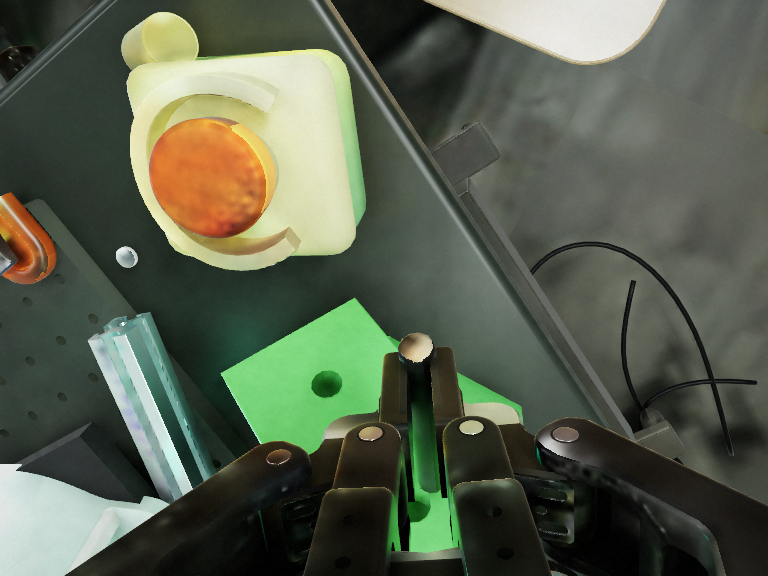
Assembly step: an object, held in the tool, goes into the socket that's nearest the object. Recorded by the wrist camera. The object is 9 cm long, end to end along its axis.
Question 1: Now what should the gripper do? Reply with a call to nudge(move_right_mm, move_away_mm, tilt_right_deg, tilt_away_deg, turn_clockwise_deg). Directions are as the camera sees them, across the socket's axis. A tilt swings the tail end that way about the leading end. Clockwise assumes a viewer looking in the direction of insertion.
nudge(-8.0, -5.0, 1, 1, 0)

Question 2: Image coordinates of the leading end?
[431, 482]

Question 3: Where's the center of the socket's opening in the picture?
[412, 504]

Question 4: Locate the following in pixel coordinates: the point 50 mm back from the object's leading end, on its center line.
[423, 417]

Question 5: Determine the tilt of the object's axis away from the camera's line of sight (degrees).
22.1 degrees

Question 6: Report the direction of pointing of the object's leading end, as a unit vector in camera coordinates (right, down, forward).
[0.11, 0.62, 0.77]

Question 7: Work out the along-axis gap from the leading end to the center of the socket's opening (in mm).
6 mm

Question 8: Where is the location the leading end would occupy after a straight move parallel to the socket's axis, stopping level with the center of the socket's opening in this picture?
[432, 488]

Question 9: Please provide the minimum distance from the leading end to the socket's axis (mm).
9 mm
